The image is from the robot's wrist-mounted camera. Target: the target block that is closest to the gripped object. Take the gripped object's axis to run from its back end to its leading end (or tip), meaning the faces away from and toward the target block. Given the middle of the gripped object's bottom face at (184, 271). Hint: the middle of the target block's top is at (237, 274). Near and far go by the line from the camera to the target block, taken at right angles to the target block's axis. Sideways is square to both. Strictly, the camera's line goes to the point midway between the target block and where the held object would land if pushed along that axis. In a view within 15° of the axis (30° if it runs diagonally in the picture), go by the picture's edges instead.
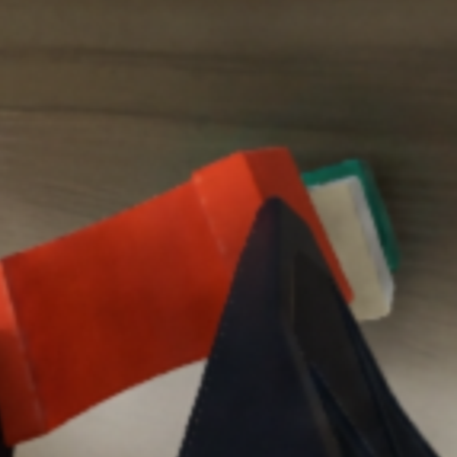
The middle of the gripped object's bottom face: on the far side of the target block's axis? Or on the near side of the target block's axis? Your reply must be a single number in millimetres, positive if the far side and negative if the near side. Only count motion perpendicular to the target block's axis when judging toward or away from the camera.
1.8
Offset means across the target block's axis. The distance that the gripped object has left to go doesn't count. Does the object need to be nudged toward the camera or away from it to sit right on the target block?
Toward it
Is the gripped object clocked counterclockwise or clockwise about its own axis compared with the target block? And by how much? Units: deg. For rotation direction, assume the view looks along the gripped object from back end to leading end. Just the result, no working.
7 deg counterclockwise
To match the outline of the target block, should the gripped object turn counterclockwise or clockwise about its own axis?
clockwise
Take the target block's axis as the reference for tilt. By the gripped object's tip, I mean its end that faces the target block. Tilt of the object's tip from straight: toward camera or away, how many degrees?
Toward, 4°
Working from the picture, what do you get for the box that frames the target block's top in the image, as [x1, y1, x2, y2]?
[108, 177, 393, 365]
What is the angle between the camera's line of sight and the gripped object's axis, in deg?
25
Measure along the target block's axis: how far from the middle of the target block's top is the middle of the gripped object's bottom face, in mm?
25.9 mm
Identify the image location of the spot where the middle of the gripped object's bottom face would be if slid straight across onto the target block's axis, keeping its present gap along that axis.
(203, 293)
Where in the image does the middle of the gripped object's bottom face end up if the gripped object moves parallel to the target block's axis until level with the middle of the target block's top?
(221, 255)
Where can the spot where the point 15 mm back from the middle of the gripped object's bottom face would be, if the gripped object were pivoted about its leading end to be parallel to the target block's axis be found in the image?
(157, 282)
